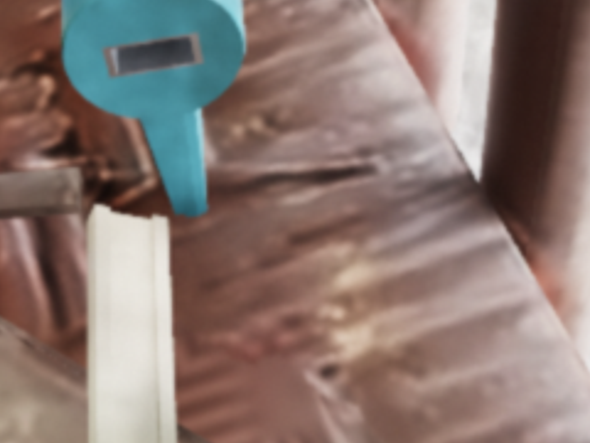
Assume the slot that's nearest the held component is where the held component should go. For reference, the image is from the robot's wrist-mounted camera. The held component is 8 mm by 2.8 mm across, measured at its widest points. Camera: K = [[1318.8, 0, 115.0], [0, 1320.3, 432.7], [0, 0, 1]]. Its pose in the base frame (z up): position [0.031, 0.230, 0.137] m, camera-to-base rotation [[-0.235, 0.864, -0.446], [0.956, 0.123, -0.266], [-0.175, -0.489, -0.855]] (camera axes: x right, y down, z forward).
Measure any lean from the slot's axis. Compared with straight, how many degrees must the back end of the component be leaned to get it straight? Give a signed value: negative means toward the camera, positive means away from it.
-2°
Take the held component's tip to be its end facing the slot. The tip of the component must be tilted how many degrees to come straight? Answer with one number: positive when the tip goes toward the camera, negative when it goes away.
-2°
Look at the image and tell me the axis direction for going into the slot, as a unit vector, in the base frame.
[-0.97, -0.25, 0.00]
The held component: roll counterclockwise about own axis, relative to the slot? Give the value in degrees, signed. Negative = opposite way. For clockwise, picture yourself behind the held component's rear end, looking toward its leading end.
-29
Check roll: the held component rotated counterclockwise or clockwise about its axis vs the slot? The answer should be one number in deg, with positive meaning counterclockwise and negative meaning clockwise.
-29
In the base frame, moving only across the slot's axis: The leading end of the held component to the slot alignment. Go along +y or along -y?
+y
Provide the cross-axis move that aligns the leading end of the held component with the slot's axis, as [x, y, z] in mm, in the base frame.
[-0.8, 3.2, -0.1]
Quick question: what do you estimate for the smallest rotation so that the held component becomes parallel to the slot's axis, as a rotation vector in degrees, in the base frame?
[1, -2, 0]
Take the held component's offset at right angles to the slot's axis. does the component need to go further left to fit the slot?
no
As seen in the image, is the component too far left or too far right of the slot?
Too far left
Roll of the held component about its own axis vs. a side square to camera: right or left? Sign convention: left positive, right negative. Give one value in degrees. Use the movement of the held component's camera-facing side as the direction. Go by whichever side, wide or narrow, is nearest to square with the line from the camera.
-19
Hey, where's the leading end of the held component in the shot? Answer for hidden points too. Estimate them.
(127, 218)
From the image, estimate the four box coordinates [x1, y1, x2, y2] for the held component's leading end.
[87, 204, 167, 232]
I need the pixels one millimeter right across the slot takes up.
8.8
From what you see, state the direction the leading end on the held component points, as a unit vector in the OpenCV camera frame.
[-0.01, -0.89, 0.46]
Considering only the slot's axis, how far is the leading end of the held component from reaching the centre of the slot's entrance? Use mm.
23 mm
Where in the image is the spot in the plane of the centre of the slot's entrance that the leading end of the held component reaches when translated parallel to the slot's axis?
(124, 58)
